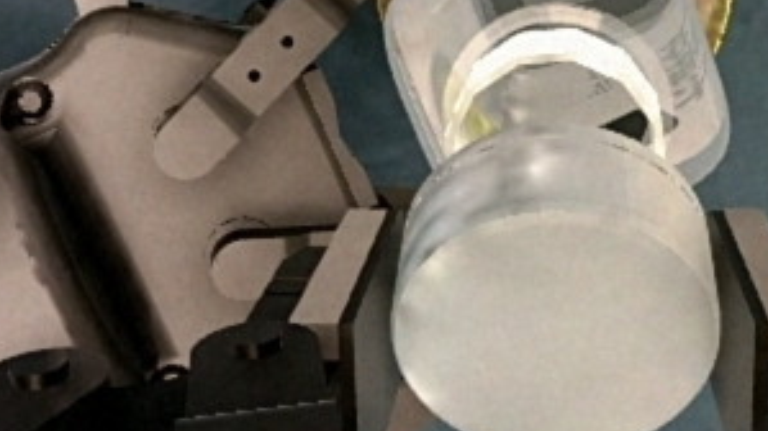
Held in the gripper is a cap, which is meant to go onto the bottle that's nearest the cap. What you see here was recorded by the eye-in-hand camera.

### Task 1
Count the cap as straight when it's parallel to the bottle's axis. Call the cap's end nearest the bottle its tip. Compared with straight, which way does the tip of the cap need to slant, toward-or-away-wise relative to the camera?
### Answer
Away from the camera

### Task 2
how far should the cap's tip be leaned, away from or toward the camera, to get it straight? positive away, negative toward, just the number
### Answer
+14°

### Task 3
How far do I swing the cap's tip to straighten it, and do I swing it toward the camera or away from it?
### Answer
14°, away from the camera

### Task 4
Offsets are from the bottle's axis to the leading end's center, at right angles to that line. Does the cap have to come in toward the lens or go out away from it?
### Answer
in

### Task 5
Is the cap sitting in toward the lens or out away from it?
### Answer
out

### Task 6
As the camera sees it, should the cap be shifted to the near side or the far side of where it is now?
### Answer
the near side
